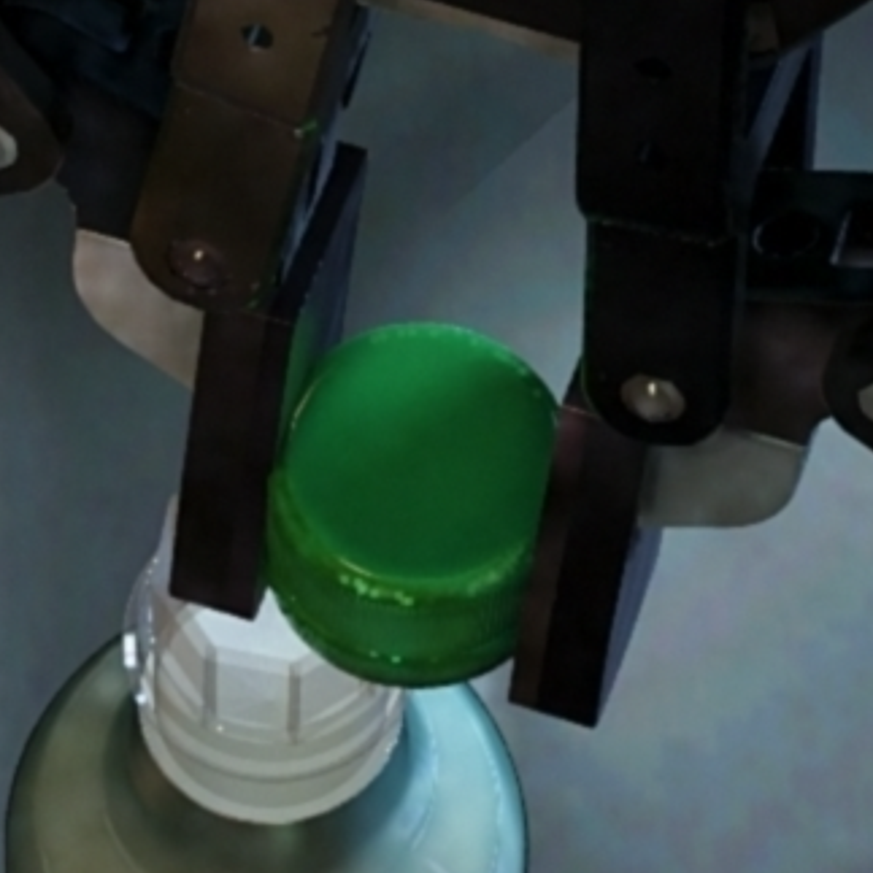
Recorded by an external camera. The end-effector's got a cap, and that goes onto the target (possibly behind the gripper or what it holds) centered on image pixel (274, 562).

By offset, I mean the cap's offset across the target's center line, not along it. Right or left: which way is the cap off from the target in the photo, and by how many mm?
Right, 11.7 mm

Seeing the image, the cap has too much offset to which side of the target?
The right

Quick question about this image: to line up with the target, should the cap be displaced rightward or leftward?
It should be displaced leftward.

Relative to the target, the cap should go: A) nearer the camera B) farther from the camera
B
